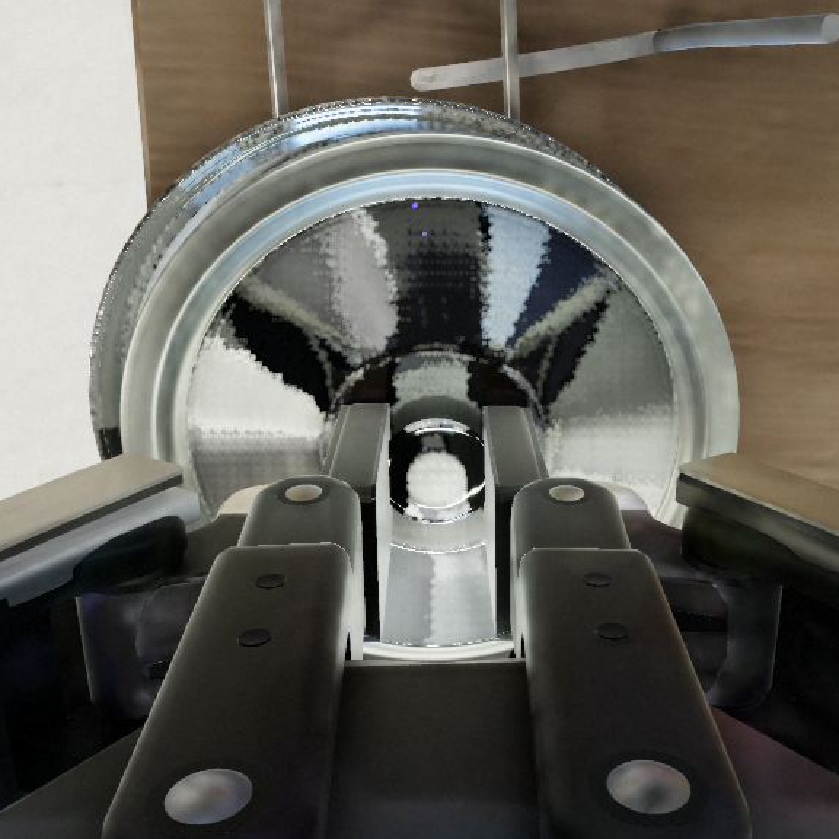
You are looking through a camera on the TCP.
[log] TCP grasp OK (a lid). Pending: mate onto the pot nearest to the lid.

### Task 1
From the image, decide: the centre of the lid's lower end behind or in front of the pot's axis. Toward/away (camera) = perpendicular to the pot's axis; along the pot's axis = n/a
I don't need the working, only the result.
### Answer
Behind

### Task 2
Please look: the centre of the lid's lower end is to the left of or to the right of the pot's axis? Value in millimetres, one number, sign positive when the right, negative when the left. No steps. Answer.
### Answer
5.3

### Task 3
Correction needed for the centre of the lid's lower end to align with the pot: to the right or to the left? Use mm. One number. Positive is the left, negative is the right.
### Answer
5.3

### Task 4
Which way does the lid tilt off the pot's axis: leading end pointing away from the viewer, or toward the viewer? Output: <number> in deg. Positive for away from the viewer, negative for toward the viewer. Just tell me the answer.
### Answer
-1

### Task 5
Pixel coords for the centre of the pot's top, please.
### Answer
(404,421)

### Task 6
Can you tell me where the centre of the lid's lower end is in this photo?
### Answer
(436,444)

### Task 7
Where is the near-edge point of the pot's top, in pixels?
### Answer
(410,95)

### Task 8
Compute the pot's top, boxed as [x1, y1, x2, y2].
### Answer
[86, 100, 702, 673]

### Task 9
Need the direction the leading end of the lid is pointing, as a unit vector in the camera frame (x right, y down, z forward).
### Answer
[-0.06, -0.42, 0.90]

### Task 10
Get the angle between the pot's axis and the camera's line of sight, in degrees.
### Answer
22°

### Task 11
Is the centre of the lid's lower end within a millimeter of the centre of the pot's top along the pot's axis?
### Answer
Yes

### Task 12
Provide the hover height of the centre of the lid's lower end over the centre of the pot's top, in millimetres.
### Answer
0.8 mm

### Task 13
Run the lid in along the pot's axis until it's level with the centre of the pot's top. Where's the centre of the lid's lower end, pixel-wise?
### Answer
(436,442)
